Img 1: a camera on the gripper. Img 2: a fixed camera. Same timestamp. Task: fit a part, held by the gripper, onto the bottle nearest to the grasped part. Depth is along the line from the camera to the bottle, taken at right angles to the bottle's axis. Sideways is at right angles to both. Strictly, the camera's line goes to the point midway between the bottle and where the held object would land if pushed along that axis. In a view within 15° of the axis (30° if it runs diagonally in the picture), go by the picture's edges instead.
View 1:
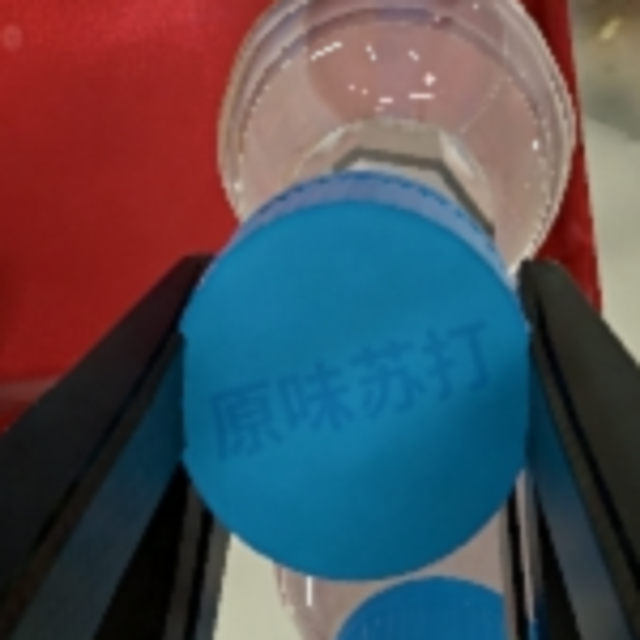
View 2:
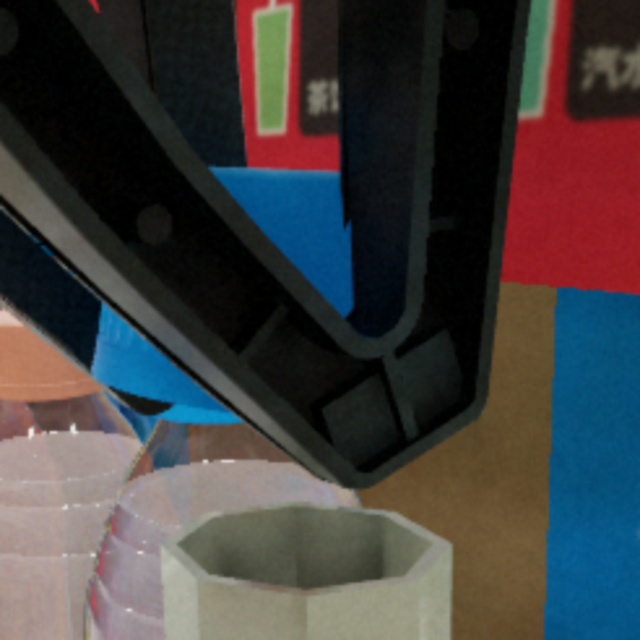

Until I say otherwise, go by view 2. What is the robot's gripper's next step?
Tilt the part's back end 9° to the left and 4° nearer to the camera, pivoting on its leading end. Shift the part 2.9 mm to the right. Then guide it straight on.
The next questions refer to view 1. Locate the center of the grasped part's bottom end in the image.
(360, 331)
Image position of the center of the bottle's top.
(384, 255)
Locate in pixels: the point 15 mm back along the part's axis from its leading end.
(354, 374)
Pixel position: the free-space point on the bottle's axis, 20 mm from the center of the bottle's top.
(377, 327)
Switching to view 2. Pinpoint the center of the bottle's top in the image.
(299, 543)
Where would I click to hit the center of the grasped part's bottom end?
(262, 386)
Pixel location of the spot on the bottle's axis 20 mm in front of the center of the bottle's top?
(294, 338)
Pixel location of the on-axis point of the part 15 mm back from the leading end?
(284, 223)
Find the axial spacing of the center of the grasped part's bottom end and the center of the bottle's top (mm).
15.5 mm
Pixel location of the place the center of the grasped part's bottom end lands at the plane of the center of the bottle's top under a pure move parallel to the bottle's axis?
(266, 542)
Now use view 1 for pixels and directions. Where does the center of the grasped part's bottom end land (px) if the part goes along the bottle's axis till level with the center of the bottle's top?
(367, 275)
